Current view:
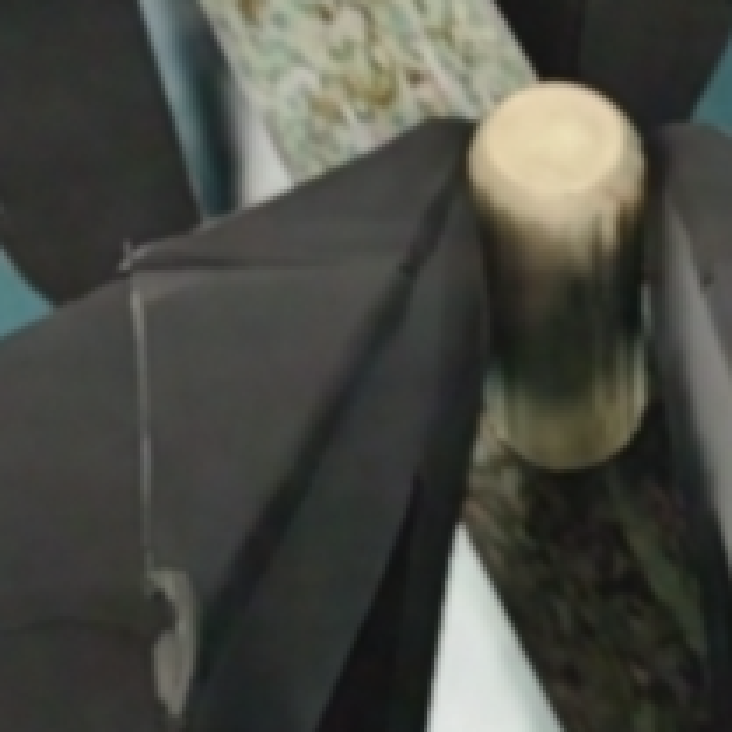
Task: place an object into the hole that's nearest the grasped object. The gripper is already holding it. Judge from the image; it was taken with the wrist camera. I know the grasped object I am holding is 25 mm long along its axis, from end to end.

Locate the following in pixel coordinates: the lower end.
(565, 420)
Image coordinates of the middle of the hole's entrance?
(563, 404)
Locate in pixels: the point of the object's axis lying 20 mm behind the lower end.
(557, 192)
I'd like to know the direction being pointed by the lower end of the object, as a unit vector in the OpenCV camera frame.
[0.03, 0.61, 0.79]
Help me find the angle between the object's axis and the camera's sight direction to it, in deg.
31.8°
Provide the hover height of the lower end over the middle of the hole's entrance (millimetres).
2.7 mm
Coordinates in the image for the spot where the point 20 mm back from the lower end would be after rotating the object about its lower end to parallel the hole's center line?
(551, 159)
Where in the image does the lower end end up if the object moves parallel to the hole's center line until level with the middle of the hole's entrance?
(567, 452)
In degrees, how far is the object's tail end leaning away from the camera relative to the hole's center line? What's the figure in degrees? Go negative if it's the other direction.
-5.8
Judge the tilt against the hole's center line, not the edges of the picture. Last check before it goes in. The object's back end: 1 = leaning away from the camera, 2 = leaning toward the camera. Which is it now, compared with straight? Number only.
2
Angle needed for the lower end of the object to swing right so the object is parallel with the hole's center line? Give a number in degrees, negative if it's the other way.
0.5
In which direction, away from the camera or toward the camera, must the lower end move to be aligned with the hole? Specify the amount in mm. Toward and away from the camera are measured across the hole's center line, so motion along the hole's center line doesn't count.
Away, 3.1 mm
